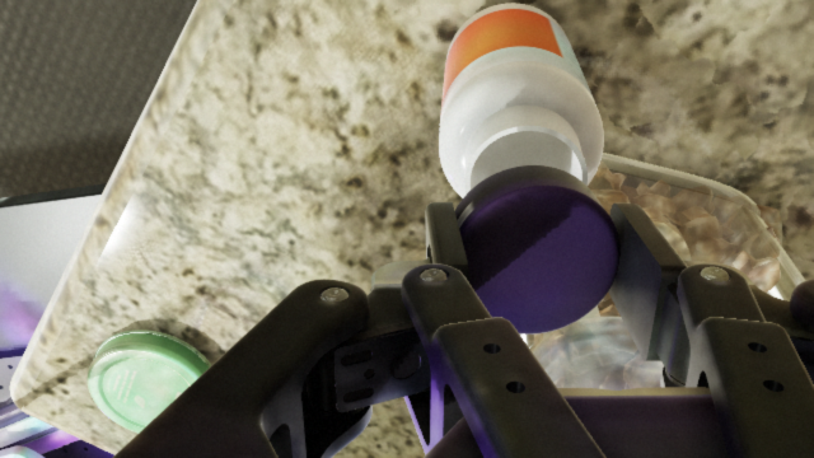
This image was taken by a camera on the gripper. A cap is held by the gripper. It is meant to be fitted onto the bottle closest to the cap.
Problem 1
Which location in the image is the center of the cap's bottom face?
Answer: (524, 237)
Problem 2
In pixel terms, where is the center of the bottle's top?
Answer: (525, 182)
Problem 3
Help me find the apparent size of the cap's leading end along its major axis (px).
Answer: 160 px
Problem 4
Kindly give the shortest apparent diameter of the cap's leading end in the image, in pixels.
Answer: 136 px
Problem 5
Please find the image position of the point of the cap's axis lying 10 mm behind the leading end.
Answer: (533, 257)
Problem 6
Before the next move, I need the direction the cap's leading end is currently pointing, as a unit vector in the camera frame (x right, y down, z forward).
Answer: [-0.05, -0.46, 0.89]
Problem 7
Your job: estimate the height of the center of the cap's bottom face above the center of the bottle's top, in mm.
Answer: 24.3 mm
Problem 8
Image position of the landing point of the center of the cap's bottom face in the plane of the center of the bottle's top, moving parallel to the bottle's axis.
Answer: (519, 191)
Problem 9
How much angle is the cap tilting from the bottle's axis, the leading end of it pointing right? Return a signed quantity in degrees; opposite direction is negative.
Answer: -8
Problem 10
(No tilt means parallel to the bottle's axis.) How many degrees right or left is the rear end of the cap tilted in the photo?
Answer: 8° right.
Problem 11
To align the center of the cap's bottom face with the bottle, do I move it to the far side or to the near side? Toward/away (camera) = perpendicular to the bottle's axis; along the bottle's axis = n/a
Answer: near side
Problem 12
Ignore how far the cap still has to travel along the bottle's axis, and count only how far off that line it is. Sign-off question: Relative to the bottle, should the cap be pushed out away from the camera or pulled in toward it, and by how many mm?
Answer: In toward the camera, 2.8 mm
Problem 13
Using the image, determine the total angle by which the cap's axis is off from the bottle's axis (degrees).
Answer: 9°
